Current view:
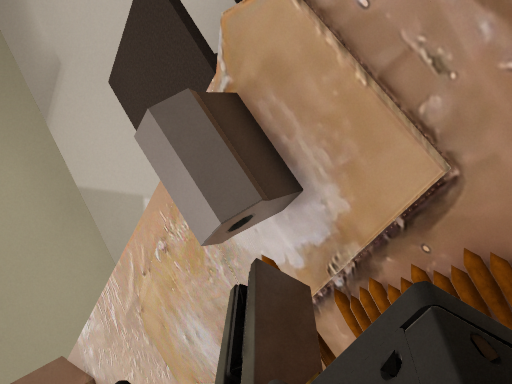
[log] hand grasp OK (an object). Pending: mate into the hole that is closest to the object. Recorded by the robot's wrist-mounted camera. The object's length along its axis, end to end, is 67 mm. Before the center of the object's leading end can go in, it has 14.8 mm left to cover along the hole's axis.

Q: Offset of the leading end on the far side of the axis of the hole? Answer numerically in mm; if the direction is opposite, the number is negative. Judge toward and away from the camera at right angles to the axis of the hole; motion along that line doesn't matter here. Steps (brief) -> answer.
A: Leading end at (261, 254), hole at (240, 223)
Gap along the axis ≈ 14.8 mm
Pushed straight in, it lands at (242, 224)
Its miss has a component of 1.6 px further from the camera
Scale that way ≈ 0.48 px/mm
Offset = 1.6 / 0.48 = 3.3 mm
=> +3.3

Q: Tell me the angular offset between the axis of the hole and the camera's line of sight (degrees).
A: 78°

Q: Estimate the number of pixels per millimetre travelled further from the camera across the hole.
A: 0.5

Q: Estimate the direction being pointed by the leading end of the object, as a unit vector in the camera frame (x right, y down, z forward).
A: [-0.53, -0.79, 0.32]
